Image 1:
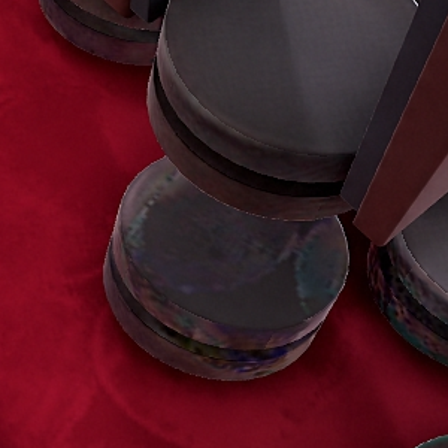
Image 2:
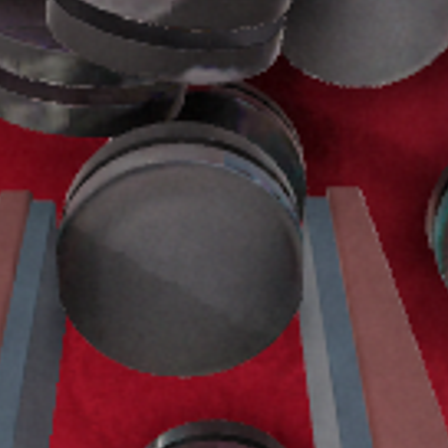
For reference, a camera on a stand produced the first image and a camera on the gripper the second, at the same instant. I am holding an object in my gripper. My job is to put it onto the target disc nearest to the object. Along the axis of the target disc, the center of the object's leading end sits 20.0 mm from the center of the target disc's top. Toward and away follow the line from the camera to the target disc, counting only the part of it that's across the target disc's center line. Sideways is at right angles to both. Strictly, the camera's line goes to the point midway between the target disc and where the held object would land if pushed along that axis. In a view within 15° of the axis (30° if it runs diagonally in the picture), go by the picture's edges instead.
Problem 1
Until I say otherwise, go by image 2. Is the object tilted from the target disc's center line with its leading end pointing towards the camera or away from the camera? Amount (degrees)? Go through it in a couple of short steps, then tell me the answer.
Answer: If it were straight, the object would be seen about 21° from end-on
It's seen about 28° from end-on
Its back end leans 28 - 21 = 7° away from the camera, so its leading end points towards the camera
So: 7 degrees towards
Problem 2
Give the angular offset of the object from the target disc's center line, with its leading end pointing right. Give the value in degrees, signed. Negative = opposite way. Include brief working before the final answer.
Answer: Leading end at (180,229)
10 mm back along its center line: (180,264)
If it were straight, that would be at (176,256)
The difference has a component of 5.6 px right
At about 7.63 px/mm, that's 5.6 / 7.63 = 0.7 mm
Its back end leans asin(0.7 / 10) = 4° that way, so its leading end points left
So: -4
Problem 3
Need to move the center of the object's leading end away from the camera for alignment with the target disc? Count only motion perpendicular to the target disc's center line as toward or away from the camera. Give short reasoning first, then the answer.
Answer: Image 2: leading end at (180,229), target disc at (201,194)
Image 1: leading end at (275,113), target disc at (235,232)
Let g be the gap along the axis, d the offset away from image 2's camera, and s the offset to the right in image 2
s ≈ -2.3 mm
In image 2 it looks 5.2 mm out along the axis: 0.33 g + 0.95 d + 0.02 s = 5.2
In image 1 it looks 15.6 mm out along the axis: 0.69 g - 0.59 d - 0.41 s = 15.6
Solving: g = 20.0 mm, d = -1.4 mm
So: Yes
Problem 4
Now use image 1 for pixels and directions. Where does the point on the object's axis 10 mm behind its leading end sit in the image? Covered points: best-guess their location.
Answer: (298,58)
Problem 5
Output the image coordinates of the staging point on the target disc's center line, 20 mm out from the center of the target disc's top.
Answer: (279,128)
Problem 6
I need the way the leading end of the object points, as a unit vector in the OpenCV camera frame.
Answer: [-0.09, 0.46, 0.88]
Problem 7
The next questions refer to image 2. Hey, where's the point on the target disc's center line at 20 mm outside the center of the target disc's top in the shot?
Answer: (195,240)
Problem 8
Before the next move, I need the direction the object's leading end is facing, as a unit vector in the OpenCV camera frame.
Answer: [-0.06, -0.44, 0.90]
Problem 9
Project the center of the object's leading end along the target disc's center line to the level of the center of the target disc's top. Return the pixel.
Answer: (187,184)
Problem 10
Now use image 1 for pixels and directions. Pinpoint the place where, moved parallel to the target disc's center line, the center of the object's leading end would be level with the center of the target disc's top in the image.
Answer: (232,218)
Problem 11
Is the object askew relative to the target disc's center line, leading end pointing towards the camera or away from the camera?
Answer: Away
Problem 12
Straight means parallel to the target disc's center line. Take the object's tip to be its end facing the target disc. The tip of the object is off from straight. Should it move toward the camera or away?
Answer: toward
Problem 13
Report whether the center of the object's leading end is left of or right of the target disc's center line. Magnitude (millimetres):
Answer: 1.1 mm left
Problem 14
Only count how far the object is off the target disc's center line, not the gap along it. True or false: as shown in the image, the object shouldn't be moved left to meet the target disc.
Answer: True
